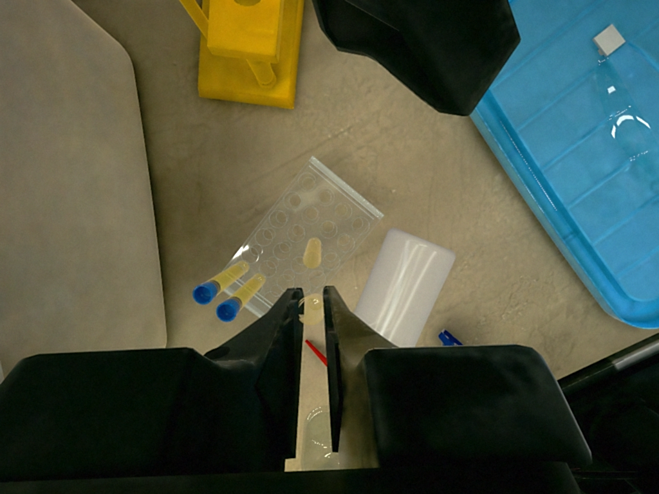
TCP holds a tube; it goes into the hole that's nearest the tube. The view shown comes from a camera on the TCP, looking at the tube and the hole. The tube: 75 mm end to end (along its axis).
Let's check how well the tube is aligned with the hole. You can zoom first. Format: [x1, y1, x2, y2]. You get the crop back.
[270, 230, 390, 350]
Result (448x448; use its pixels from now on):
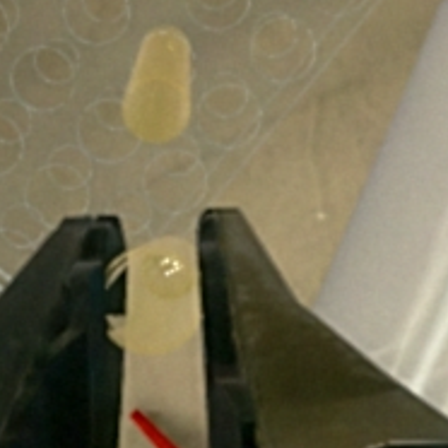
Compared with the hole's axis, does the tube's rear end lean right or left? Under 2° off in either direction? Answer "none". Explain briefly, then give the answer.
Leading end at (170, 268)
50 mm back along its center line: (159, 286)
If it were straight, that would be at (164, 389)
The difference has a component of 3.8 px left
At about 7.48 px/mm, that's 3.8 / 7.48 = 0.5 mm
Its rear end leans asin(0.5 / 50) = 1° that way, so its leading end points right
So: none
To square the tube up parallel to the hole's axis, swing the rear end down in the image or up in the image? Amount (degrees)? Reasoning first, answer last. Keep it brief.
Leading end at (170, 268)
50 mm back along its center line: (159, 286)
If it were straight, that would be at (164, 389)
The difference has a component of 97.5 px up in the image
At about 7.13 px/mm, that's 97.5 / 7.13 = 13.7 mm
Its rear end leans asin(13.7 / 50) = 16° that way, so its leading end points down in the image
So: down, 16°
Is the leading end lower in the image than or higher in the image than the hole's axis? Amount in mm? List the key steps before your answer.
Leading end at (170, 268), hole at (174, 182)
Gap along the axis ≈ 50.9 mm
Pushed straight in, it lands at (175, 193)
Its miss has a component of 11.1 px down in the image
Scale that way ≈ 4.45 px/mm
Offset = 11.1 / 4.45 = 2.5 mm
So: lower, 2.5 mm
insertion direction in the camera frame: [-0.02, -0.15, 0.99]
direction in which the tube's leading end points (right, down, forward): [-0.01, 0.13, 0.99]
